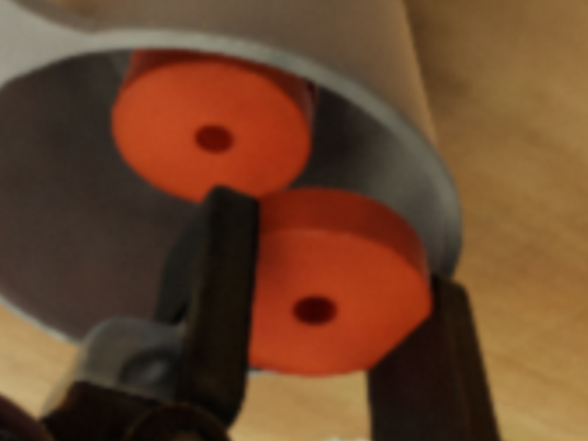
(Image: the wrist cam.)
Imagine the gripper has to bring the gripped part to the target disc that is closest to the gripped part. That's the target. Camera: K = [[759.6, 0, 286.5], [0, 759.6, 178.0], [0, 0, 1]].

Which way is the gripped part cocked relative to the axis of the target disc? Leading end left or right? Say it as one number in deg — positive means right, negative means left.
-1
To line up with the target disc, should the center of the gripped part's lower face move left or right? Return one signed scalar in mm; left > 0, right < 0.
20
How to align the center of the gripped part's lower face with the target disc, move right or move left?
Left
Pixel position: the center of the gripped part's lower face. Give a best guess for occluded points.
[313, 265]
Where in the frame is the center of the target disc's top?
[211, 141]
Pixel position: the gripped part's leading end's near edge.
[328, 183]
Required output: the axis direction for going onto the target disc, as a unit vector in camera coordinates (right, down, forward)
[0.06, -0.73, 0.68]
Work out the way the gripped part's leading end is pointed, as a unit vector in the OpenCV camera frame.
[0.03, -0.68, 0.73]
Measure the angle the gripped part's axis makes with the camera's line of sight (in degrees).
49 degrees
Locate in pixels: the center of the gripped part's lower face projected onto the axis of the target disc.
[192, 246]
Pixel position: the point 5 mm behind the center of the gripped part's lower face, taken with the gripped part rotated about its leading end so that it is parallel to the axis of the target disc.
[311, 289]
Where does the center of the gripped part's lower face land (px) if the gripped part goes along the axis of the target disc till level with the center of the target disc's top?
[317, 159]
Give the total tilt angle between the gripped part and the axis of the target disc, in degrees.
5 degrees
